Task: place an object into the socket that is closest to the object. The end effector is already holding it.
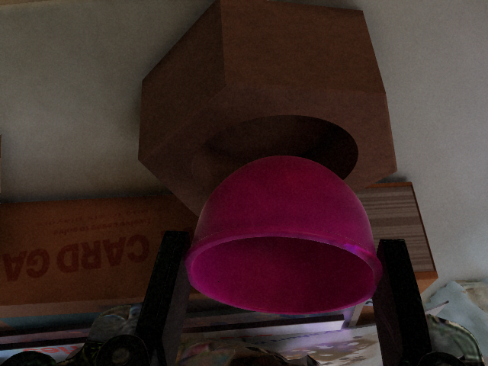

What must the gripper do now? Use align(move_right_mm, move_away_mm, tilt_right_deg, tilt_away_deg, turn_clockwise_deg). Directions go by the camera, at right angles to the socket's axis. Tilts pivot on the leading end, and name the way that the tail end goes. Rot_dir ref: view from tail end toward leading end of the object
align(-2.7, -3.7, 8, 5, 0)
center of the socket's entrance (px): [274, 167]
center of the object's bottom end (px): [285, 184]
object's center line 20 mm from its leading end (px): [282, 237]
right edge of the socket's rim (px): [358, 156]
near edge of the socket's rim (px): [267, 116]
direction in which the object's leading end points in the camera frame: [0.08, -0.82, 0.56]
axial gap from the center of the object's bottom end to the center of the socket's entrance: 5.2 mm
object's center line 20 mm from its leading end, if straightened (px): [291, 239]
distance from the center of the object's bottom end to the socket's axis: 4.6 mm
